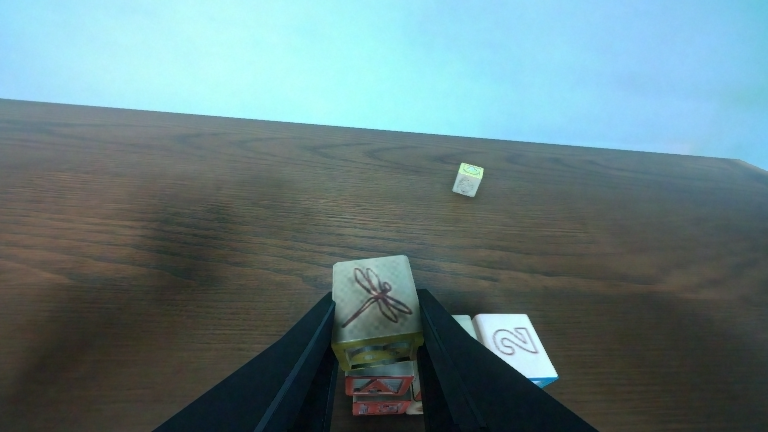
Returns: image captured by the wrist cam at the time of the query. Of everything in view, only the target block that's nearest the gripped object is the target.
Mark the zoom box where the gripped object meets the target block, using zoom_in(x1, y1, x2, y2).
zoom_in(290, 260, 450, 420)
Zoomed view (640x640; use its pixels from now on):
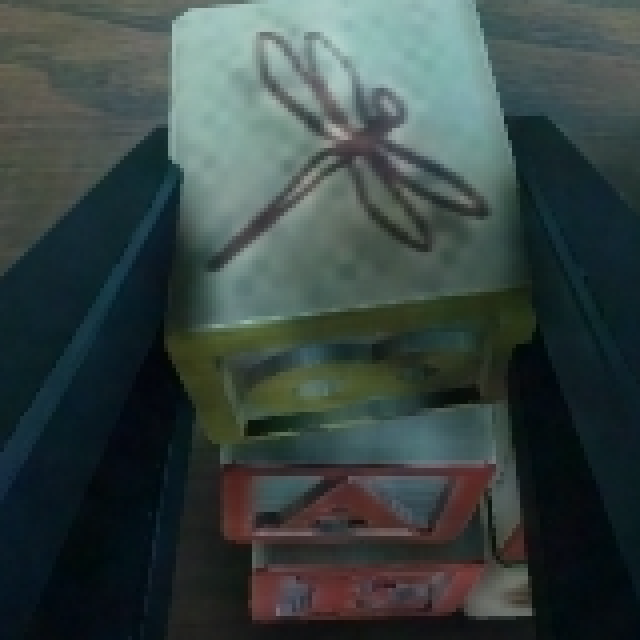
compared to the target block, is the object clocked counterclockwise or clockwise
counterclockwise
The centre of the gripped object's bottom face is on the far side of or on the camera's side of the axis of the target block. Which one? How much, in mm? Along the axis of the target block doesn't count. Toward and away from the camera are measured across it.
Camera's side, 0.5 mm
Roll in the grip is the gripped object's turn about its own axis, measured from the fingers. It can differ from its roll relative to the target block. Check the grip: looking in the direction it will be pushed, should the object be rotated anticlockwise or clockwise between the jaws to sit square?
It should be rotated clockwise between the jaws.
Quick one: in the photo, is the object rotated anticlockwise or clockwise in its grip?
It's rotated anticlockwise in its grip.
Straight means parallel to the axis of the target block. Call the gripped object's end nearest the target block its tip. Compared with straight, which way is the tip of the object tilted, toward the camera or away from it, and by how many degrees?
Away from the camera, 3.9°
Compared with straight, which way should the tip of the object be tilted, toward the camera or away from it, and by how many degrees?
Toward the camera, 3.9°
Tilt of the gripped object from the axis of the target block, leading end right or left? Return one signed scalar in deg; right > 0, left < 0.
5.6
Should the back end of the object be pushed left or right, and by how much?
Right, 5.6°
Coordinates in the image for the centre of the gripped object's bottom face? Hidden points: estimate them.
[349, 268]
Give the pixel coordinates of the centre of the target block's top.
[360, 319]
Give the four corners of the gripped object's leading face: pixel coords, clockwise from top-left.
[211, 157], [455, 125], [514, 402], [214, 448]
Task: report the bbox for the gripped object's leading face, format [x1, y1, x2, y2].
[211, 125, 514, 448]
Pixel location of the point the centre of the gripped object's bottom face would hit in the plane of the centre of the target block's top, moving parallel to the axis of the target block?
[340, 319]
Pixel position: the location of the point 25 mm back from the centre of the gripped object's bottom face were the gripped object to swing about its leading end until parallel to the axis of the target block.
[370, 145]
